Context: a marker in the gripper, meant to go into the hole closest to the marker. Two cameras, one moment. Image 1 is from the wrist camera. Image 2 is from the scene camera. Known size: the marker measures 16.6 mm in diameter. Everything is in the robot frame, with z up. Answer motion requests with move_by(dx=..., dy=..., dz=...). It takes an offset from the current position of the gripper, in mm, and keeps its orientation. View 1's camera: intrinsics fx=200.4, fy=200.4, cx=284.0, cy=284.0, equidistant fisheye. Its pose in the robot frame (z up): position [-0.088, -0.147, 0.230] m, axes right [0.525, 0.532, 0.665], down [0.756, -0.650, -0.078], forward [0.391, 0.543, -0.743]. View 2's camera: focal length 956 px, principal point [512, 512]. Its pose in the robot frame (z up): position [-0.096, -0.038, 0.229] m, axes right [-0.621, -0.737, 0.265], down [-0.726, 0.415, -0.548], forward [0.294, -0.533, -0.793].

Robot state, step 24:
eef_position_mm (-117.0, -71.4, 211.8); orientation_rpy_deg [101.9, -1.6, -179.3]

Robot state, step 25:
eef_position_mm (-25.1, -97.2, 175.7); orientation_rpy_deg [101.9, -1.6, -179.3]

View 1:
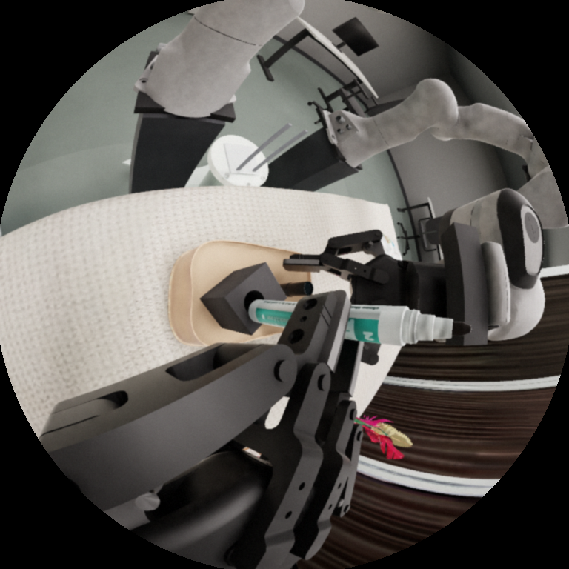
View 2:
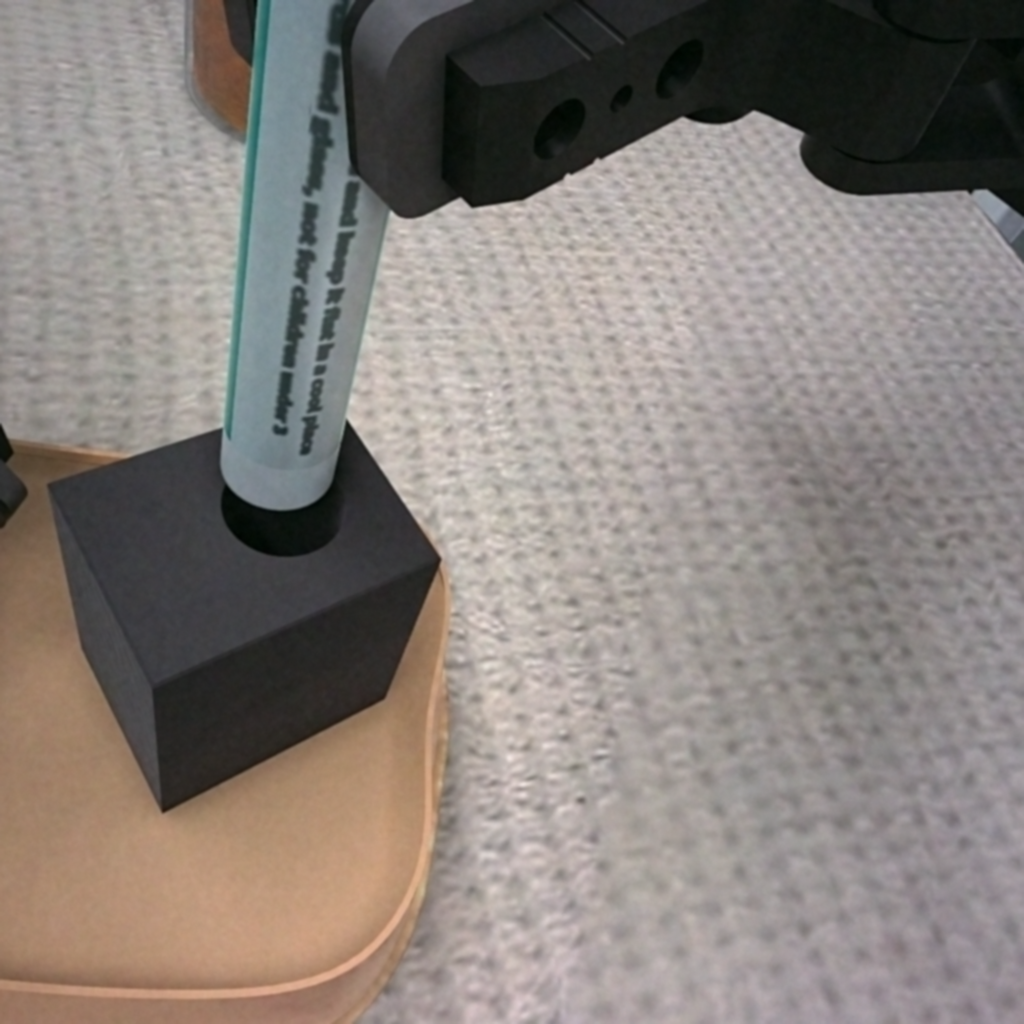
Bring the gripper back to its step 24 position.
move_by(dx=-91.9, dy=25.8, dz=36.1)
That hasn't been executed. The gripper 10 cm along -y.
move_by(dx=0.0, dy=-100.0, dz=0.0)
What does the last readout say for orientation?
[101.9, -1.6, -179.3]
